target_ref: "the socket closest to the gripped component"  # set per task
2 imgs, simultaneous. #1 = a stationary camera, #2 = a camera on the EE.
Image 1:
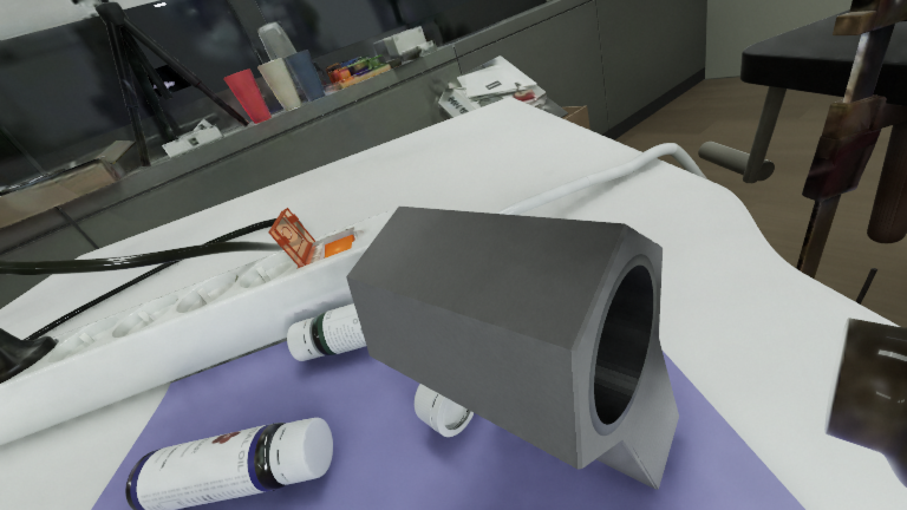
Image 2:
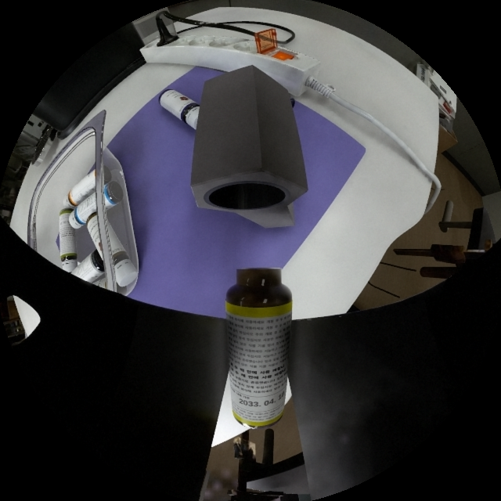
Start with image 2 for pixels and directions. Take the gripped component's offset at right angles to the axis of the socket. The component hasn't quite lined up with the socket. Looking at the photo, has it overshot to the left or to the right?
It has overshot to the right.
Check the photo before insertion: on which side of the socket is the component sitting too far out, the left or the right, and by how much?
The right, 3 mm
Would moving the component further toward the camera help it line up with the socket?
No
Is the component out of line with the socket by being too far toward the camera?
Yes
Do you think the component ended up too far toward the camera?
Yes
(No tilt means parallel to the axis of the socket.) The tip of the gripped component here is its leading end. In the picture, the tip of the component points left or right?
right
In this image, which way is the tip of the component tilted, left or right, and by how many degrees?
Right, 2 degrees
